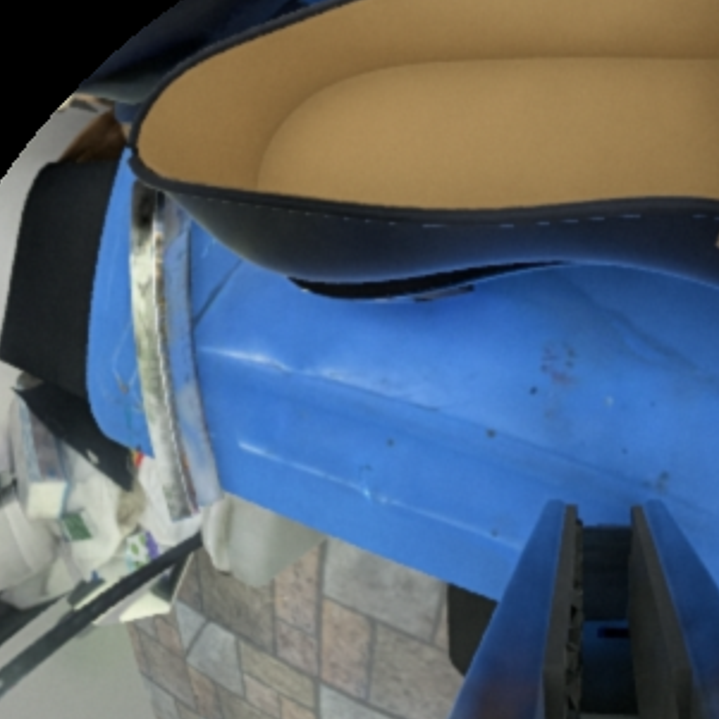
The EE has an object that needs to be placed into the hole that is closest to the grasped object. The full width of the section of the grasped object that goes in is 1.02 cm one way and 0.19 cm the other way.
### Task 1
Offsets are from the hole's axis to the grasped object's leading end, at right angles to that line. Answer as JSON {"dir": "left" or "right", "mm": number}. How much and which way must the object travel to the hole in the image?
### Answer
{"dir": "right", "mm": 5.7}
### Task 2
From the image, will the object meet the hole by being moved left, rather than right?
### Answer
No
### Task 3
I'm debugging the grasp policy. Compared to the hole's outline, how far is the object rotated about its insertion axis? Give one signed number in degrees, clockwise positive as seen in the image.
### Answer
-10.0°
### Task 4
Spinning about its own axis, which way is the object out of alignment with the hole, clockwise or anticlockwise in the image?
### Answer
It's out anticlockwise.
